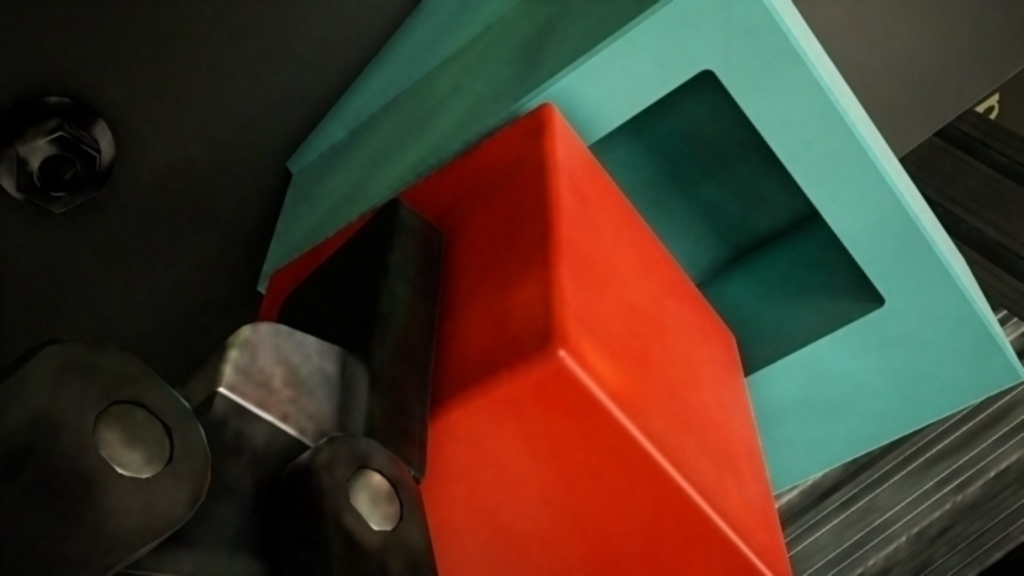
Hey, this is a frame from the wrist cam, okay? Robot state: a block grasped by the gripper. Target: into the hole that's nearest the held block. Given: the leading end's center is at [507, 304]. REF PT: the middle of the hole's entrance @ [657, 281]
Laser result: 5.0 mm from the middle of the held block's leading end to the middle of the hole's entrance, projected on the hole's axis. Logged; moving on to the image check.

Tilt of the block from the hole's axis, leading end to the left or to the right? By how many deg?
0 degrees

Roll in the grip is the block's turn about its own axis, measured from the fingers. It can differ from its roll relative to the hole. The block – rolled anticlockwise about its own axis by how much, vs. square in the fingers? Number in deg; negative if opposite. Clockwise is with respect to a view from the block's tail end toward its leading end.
-10

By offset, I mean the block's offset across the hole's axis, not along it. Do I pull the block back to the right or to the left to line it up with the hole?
right

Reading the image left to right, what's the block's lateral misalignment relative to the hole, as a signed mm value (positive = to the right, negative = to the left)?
-21 mm

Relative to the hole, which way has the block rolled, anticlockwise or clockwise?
Clockwise

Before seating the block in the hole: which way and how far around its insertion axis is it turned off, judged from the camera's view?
clockwise 3°
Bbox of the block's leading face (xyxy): [267, 95, 736, 462]
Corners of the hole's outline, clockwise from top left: [419, 258], [709, 65], [888, 303], [618, 443]
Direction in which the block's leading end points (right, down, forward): [0.00, -0.63, 0.78]
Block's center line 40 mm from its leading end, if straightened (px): [502, 542]
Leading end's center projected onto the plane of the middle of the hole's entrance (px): [507, 282]
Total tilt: 0 degrees
